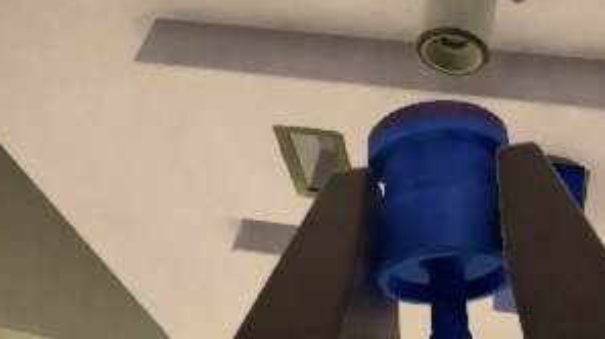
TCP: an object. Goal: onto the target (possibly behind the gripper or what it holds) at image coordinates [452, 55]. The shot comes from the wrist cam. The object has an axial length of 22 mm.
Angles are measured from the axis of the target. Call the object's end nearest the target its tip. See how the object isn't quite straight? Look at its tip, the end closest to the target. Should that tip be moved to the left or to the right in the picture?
Right
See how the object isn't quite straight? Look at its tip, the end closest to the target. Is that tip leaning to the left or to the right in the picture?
Left
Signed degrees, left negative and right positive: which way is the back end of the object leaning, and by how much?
+13°
